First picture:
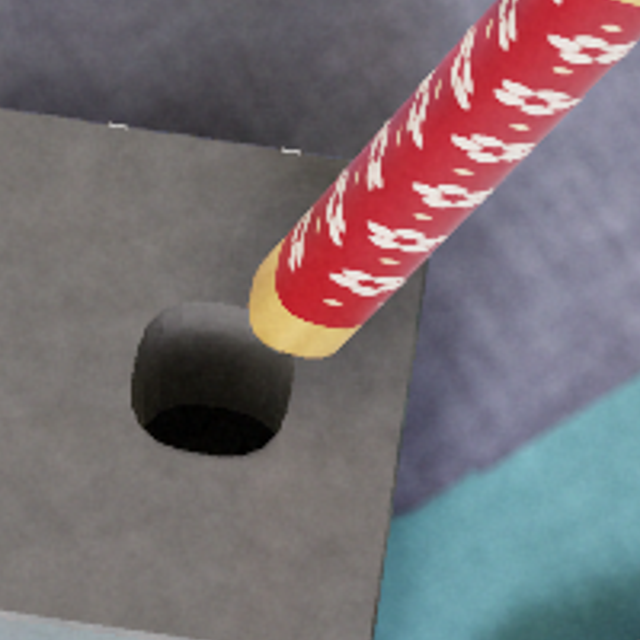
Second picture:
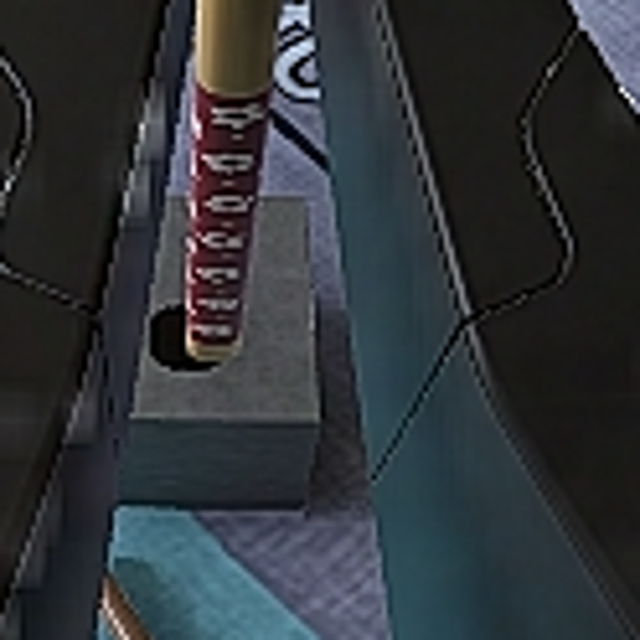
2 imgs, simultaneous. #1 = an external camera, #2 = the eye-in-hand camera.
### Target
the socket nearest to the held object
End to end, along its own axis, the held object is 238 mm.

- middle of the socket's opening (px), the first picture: [212, 378]
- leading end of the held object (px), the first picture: [297, 308]
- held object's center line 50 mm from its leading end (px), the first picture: [484, 108]
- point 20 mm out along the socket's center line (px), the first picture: [218, 291]
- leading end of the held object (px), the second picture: [213, 339]
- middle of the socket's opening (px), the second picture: [187, 338]
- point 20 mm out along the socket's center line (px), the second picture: [191, 266]
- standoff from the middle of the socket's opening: 8.9 mm
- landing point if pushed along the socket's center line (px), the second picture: [211, 369]
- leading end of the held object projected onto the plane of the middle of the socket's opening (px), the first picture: [293, 346]

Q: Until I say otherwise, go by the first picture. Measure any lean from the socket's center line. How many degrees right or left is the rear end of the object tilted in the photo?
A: 12° right.

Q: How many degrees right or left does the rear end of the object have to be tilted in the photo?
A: 12° left.

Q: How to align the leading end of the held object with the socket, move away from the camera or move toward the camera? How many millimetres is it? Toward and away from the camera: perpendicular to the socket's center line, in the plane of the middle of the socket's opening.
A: toward, 3.0 mm

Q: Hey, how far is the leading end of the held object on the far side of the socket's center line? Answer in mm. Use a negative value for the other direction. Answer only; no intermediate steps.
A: 3.0

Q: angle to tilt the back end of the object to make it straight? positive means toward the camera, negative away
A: -2°
